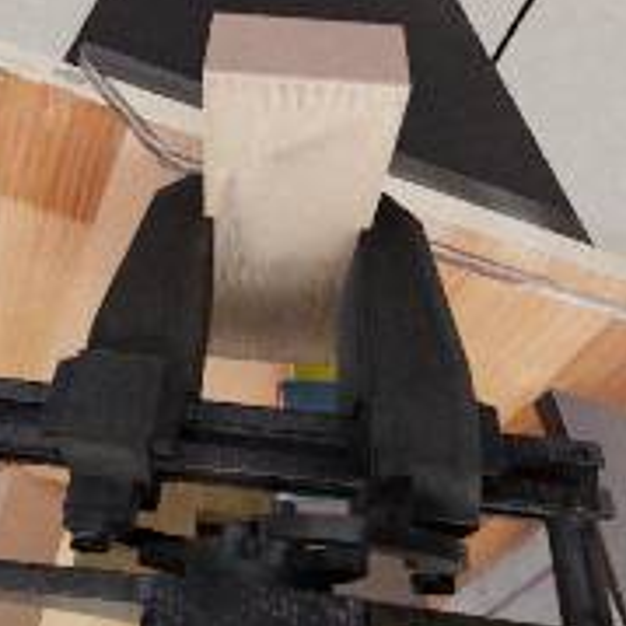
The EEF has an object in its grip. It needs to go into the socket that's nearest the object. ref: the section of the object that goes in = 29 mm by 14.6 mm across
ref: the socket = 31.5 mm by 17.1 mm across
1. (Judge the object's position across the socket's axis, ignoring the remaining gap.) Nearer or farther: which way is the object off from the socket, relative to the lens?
Farther
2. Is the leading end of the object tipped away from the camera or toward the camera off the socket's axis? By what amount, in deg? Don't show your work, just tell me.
1 degree away
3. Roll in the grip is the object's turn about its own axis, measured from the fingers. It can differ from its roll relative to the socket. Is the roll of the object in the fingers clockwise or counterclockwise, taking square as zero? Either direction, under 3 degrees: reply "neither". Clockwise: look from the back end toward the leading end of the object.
neither
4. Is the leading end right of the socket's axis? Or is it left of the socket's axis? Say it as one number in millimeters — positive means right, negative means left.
3.2
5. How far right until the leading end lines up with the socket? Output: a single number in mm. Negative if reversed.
-3.2
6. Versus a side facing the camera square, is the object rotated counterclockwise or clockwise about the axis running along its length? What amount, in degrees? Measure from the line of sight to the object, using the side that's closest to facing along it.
3 degrees counterclockwise
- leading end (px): (269, 335)
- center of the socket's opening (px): (243, 541)
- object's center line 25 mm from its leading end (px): (276, 280)
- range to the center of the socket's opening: 25.2 cm
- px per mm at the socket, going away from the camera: 3.6
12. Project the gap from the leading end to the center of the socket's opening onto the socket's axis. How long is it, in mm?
Hard to tell from nearly end-on: about 83 to 110 mm. A look from the side would help.
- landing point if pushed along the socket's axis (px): (258, 470)
